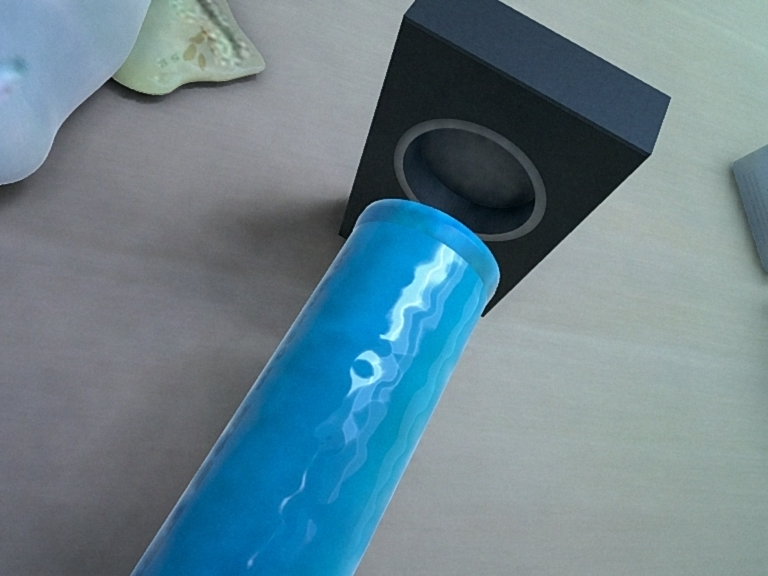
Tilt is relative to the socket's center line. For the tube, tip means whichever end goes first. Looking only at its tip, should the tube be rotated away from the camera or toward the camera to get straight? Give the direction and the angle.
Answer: Away from the camera, 4°
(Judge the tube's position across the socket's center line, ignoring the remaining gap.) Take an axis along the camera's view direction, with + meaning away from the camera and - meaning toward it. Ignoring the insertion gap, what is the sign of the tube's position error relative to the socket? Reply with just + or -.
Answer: -
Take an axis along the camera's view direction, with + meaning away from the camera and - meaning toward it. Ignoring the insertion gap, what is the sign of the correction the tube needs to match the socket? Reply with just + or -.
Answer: +
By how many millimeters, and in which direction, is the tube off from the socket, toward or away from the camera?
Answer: 7.4 mm toward the camera
